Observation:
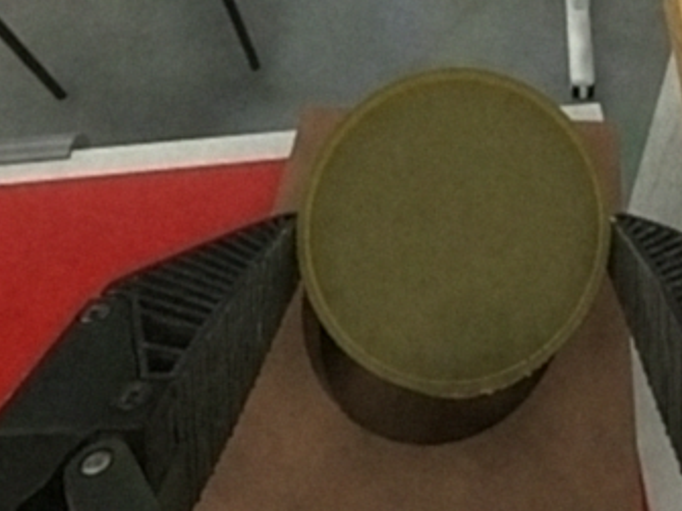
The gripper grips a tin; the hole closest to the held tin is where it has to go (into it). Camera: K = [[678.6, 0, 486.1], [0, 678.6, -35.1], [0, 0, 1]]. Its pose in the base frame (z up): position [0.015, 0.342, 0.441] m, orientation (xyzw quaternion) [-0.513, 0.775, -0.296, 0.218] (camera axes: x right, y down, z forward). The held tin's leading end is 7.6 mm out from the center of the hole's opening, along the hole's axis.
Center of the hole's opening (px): (434,286)
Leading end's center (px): (460,244)
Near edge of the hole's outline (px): (464,440)
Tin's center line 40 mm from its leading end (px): (454,209)
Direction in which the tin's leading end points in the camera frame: [0.00, 0.55, 0.83]
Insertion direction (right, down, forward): [0.03, 0.68, 0.73]
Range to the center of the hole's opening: 21.6 cm
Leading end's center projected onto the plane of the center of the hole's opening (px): (461,254)
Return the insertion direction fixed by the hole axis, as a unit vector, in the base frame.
[0.00, 0.00, -1.00]
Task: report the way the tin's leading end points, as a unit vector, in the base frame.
[0.16, -0.04, -0.99]
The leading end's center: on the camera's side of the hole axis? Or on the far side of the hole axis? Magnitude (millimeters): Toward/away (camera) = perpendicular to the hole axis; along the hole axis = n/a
Far side, 6.6 mm
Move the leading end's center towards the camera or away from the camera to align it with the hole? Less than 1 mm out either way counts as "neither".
Towards
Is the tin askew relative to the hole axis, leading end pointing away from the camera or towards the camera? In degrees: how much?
Away, 9.6°
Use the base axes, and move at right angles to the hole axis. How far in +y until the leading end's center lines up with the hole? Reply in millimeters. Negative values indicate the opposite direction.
10.5
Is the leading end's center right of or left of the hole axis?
Right
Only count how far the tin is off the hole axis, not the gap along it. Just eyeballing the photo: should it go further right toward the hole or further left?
It should go further left.
